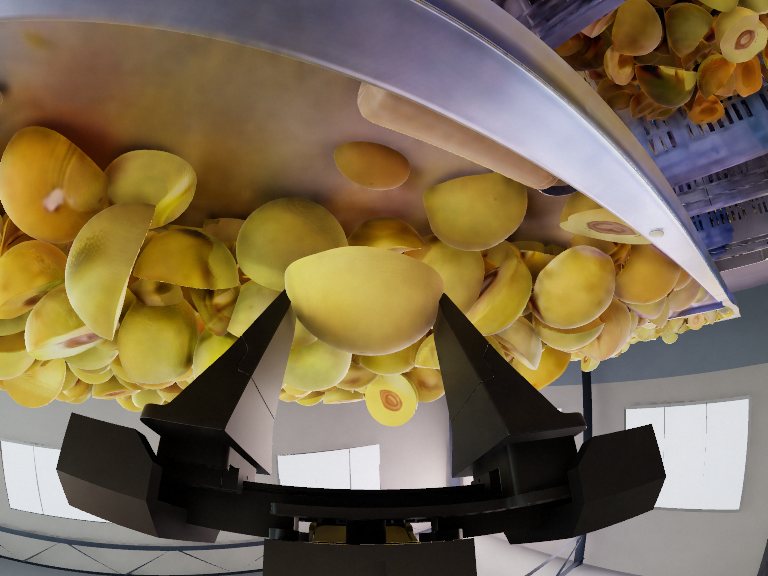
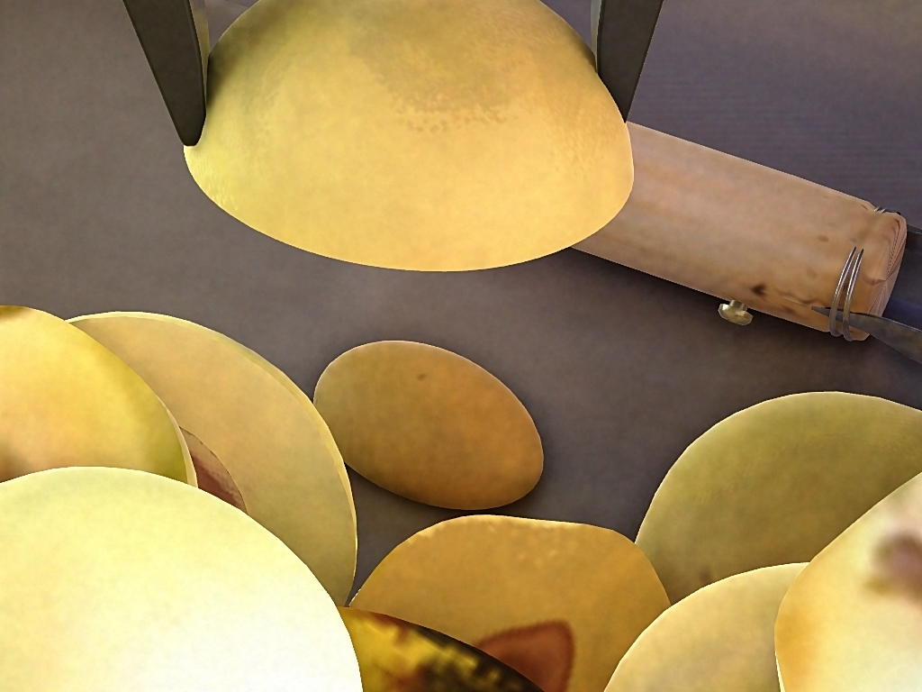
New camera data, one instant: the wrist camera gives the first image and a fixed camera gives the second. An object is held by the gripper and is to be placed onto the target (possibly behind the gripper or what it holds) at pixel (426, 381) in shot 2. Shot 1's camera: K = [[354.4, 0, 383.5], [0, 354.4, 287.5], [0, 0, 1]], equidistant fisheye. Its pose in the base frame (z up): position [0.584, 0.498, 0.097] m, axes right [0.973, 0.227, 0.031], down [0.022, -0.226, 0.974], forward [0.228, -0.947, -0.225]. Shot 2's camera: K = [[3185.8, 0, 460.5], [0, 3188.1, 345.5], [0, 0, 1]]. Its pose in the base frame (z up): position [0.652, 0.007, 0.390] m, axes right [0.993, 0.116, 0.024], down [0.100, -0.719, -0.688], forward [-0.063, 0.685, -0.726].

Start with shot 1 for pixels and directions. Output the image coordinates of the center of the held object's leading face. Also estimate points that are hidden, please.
(366, 285)

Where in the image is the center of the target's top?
(372, 184)

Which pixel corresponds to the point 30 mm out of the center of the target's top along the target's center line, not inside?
(374, 243)

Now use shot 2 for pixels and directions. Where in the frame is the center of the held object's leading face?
(406, 159)

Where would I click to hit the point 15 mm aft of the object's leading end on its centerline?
(405, 73)

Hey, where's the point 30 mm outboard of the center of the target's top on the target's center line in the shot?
(429, 248)

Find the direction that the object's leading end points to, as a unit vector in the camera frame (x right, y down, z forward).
[0.00, 0.82, 0.58]

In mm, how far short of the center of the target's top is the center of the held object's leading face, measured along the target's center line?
48.8 mm

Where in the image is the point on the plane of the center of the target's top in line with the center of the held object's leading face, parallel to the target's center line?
(403, 380)

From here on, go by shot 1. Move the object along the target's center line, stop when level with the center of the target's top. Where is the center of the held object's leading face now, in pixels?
(364, 184)

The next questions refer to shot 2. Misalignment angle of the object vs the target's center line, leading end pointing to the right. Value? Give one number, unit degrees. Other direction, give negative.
1.7

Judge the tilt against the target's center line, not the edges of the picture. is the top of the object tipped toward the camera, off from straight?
no

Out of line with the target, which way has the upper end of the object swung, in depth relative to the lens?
Away from the lens
